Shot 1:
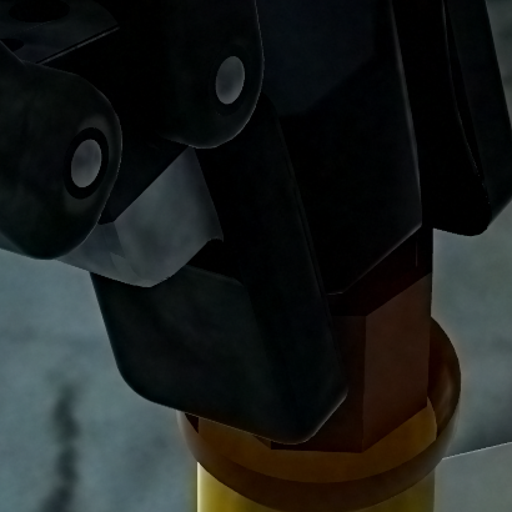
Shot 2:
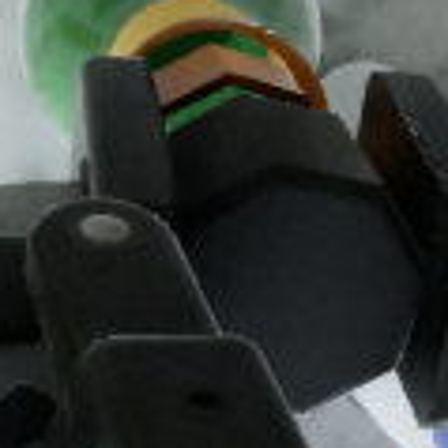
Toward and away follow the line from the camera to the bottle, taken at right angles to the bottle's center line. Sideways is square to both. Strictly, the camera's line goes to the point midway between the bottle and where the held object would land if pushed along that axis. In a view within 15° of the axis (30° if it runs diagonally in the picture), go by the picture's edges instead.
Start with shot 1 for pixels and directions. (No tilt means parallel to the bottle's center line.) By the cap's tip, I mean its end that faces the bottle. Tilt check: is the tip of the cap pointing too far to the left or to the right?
right
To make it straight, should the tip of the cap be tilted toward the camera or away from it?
The tip should be tilted 1.6° away from the camera.
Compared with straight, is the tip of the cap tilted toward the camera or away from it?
The tip is tilted 1.6° toward the camera.
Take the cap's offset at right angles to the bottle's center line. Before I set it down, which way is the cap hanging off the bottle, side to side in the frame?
Left
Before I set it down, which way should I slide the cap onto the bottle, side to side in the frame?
Right
